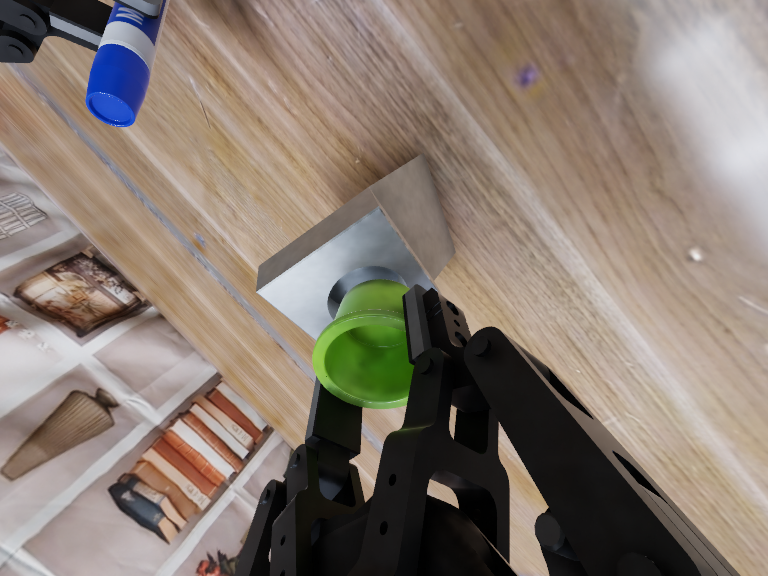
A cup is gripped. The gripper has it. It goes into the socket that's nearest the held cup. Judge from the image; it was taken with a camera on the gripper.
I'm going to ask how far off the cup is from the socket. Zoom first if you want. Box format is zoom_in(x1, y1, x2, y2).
zoom_in(260, 190, 500, 430)
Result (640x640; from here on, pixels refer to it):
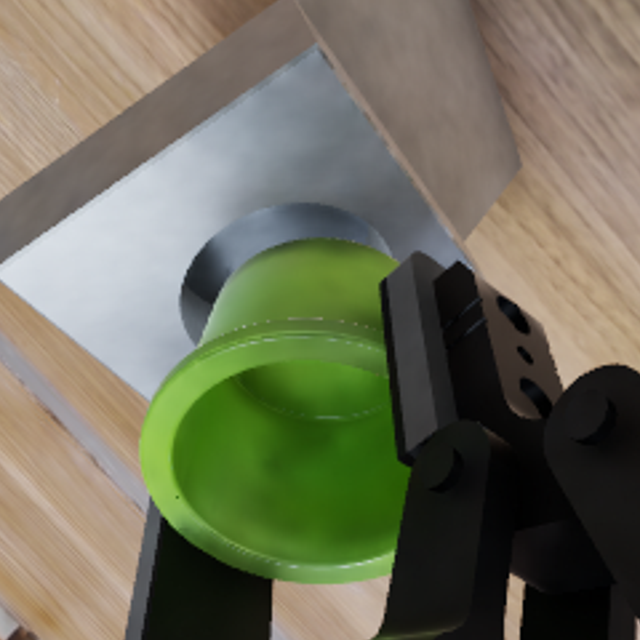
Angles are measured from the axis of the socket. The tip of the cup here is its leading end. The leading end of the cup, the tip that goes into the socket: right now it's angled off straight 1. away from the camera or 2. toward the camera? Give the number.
1
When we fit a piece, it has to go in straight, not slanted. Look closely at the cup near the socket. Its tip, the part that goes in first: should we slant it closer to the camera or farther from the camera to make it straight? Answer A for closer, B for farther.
A
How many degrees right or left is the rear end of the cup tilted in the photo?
14° left.
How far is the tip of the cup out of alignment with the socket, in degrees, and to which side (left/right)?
14 degrees, right
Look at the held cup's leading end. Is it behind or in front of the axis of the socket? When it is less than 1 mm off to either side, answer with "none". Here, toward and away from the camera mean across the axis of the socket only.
in front
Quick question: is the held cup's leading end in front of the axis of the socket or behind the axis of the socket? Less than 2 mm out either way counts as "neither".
in front
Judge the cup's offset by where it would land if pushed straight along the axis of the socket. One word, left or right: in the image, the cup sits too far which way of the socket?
right
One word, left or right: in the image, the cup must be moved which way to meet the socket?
left
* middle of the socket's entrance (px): x=289, y=295
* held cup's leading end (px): x=324, y=331
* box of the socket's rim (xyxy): [179, 203, 394, 376]
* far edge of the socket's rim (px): x=314, y=369
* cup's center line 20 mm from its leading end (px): x=317, y=405
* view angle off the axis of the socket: 40 degrees
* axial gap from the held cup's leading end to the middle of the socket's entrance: 20.0 mm
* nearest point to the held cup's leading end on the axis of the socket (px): x=310, y=362
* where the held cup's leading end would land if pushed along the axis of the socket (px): x=301, y=266
